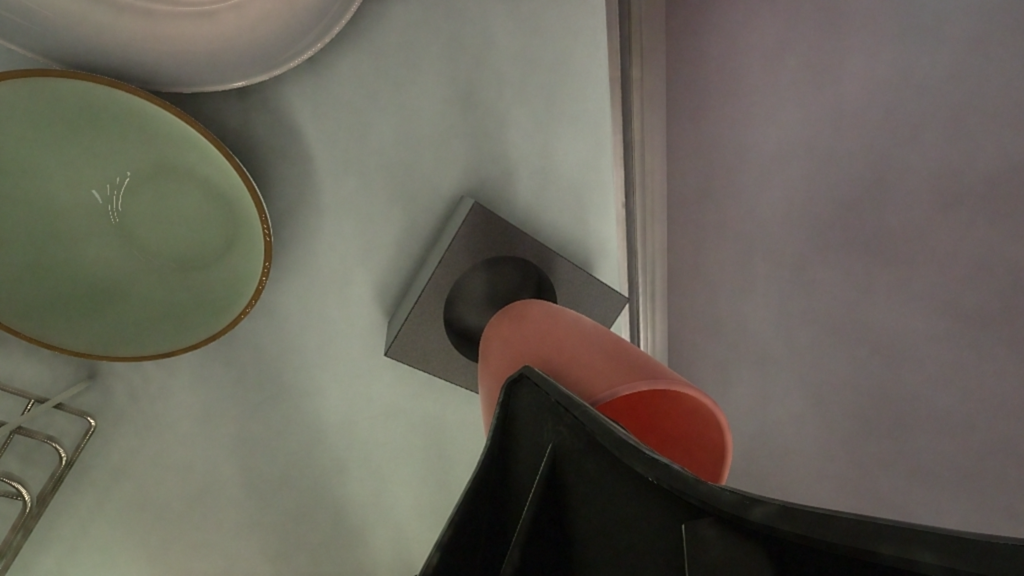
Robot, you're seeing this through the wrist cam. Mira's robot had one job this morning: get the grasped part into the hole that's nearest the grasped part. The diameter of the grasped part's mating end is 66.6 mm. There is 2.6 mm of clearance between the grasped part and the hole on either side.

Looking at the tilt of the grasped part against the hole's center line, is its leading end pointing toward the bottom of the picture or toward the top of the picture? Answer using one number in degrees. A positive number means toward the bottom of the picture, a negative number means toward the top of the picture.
-1
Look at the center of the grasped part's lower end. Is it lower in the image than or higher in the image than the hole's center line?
lower
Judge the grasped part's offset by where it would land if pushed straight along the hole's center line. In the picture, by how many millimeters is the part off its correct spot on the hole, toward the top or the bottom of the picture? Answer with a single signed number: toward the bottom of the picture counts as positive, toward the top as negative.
+10.9 mm
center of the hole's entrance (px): [502, 313]
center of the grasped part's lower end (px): [525, 342]
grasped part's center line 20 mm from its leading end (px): [537, 359]
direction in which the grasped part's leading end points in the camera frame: [-0.26, -0.30, 0.92]
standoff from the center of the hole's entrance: 20.8 mm
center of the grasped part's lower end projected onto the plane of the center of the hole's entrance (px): [515, 328]
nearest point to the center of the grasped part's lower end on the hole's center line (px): [511, 326]
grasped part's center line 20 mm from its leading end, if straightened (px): [537, 358]
